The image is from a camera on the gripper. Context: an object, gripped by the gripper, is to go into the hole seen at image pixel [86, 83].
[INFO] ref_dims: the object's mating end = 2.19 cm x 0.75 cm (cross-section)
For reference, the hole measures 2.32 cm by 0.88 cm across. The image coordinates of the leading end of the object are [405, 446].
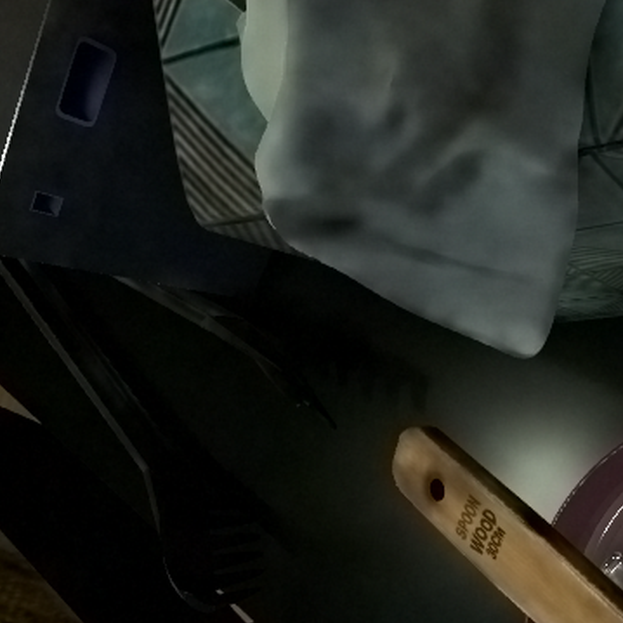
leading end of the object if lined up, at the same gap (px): [429, 391]
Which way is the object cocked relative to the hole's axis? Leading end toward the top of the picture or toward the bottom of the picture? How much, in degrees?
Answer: down, 1°
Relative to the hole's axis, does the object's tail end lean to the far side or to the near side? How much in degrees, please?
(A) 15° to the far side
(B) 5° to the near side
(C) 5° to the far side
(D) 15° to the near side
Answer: D
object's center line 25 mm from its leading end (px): [456, 494]
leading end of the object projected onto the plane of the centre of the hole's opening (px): [80, 146]
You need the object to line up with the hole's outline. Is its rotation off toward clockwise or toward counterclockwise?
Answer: It's off toward counterclockwise.
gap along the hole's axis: 156.8 mm
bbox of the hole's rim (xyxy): [57, 39, 115, 124]
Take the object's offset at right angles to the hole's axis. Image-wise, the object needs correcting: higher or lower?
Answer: Higher
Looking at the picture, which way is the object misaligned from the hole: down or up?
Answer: Down
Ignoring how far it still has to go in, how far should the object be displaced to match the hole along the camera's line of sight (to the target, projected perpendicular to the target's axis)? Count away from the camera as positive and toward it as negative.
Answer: -12.6 mm
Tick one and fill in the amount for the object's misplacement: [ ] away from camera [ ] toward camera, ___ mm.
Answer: Away from camera, 12.6 mm
